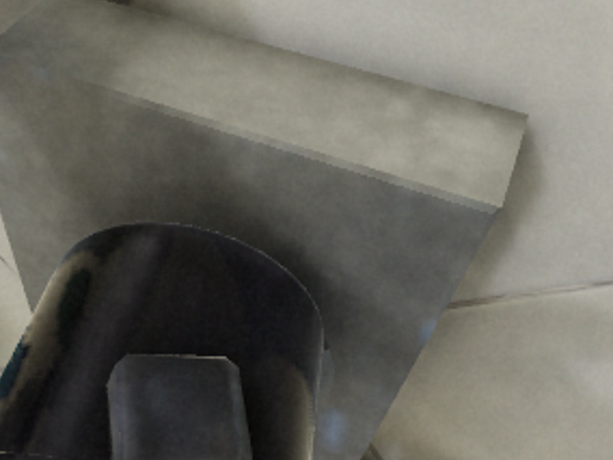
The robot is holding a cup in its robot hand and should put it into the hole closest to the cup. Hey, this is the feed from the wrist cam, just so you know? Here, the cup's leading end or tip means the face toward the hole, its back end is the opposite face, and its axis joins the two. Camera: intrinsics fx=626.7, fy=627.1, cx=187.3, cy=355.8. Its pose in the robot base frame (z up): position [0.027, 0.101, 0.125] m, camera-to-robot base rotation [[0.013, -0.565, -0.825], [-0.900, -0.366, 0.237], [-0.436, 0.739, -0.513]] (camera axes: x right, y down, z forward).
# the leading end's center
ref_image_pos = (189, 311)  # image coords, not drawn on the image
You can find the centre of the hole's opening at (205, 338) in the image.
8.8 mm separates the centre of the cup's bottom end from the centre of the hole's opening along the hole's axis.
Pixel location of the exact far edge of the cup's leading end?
(158, 367)

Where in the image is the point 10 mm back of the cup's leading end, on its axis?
(179, 343)

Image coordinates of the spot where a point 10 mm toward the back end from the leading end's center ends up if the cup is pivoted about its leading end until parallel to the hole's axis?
(171, 339)

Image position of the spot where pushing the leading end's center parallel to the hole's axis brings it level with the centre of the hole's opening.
(203, 288)

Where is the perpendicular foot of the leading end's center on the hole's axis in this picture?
(192, 360)

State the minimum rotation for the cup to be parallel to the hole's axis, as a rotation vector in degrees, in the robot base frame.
[-12, 3, 0]

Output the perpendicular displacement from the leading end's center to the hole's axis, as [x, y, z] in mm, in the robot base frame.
[-21.9, -1.4, 0.0]

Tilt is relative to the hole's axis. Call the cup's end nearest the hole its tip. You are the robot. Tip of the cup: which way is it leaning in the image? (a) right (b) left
b

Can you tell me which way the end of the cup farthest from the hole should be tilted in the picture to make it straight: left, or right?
Left

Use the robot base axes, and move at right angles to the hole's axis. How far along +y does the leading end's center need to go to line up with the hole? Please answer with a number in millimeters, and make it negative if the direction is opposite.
-1.4

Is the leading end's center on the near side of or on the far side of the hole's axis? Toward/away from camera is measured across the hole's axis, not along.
Near side

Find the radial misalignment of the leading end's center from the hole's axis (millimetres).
22.0 mm
